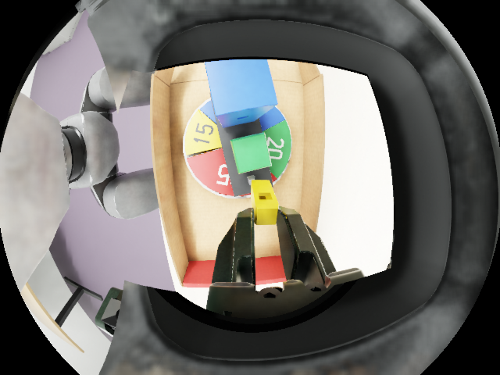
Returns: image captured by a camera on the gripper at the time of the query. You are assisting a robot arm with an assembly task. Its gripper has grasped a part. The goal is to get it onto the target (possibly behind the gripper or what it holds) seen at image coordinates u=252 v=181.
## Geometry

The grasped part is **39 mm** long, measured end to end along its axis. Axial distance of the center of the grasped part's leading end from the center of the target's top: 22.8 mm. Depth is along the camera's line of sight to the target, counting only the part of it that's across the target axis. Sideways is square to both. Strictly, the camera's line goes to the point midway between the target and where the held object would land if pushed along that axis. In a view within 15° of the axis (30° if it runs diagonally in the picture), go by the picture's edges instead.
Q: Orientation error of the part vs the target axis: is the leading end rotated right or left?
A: Right
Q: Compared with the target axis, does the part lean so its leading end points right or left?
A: Right
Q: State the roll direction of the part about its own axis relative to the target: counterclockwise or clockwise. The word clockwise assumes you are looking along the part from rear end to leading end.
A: Clockwise
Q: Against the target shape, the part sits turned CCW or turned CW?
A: CW
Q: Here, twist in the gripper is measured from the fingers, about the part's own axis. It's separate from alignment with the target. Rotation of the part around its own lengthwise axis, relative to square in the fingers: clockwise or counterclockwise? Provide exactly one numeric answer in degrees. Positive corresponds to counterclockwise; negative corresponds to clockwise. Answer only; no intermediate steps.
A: -5
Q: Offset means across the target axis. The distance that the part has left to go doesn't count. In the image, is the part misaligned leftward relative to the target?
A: No
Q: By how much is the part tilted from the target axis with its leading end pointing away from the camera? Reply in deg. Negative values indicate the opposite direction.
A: -7
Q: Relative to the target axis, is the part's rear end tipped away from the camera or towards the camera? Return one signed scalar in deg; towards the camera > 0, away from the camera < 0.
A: -7
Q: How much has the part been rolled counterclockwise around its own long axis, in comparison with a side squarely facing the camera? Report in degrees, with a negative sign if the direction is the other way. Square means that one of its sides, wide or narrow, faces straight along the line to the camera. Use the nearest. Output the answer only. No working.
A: -16
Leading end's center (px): (259,188)
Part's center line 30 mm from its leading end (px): (265,209)
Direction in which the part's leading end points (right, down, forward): [-0.06, -0.43, 0.90]
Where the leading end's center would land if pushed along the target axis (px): (255,181)
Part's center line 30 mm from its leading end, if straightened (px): (267,201)
